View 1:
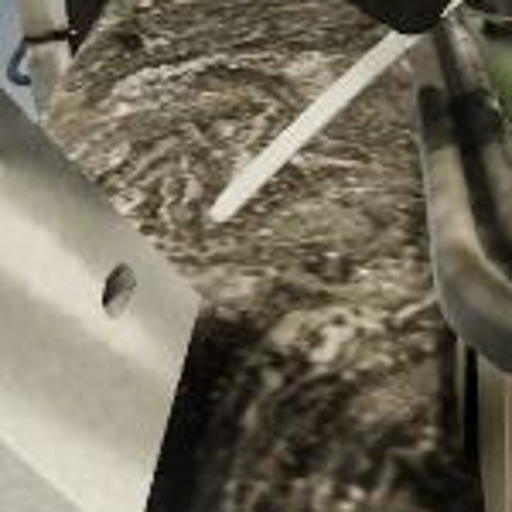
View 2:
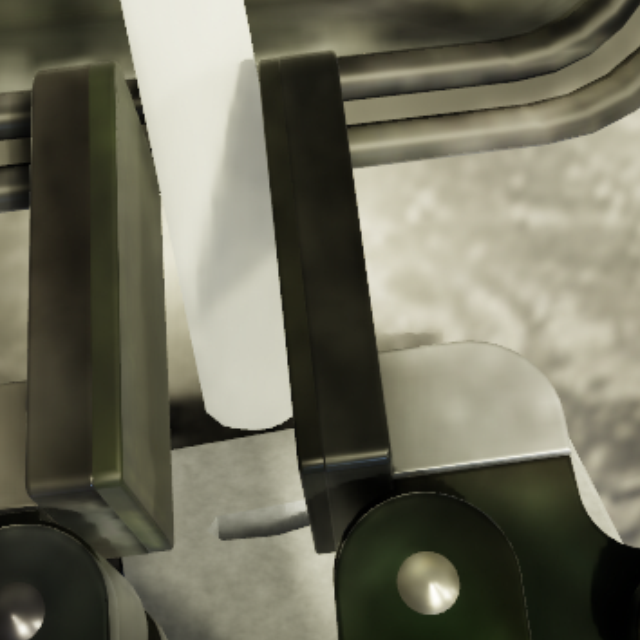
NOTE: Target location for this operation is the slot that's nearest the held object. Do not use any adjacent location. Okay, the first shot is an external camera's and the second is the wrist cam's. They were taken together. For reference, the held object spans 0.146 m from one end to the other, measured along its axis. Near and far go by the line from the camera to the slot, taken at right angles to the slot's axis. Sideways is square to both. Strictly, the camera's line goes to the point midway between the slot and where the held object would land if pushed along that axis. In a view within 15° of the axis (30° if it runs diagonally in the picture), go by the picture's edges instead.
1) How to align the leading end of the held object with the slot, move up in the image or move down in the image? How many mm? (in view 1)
0.0 mm

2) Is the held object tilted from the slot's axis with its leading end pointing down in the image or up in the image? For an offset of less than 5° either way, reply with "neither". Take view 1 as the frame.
Down

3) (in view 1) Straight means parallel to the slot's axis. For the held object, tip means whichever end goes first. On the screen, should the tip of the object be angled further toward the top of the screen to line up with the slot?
Yes

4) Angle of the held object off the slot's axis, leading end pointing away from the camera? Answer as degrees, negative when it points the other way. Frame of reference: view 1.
-6

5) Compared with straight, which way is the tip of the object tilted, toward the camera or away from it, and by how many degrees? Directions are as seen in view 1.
Toward the camera, 6°

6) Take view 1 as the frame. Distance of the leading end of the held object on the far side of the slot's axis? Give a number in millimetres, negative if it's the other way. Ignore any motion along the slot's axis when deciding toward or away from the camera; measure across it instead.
-0.4
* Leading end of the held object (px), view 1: (213, 215)
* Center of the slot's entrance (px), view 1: (118, 289)
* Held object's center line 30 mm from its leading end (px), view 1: (370, 63)
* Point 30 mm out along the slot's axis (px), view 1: (276, 169)
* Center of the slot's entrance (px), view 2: (270, 521)
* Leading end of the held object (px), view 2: (268, 422)
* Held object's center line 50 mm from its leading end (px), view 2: (190, 103)
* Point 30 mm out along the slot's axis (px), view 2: (262, 357)
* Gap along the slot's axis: 19.0 mm
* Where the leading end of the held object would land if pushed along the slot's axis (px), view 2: (273, 521)
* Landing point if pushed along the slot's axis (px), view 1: (117, 290)

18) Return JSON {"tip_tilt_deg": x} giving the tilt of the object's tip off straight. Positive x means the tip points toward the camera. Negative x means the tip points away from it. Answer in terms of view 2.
{"tip_tilt_deg": -8}
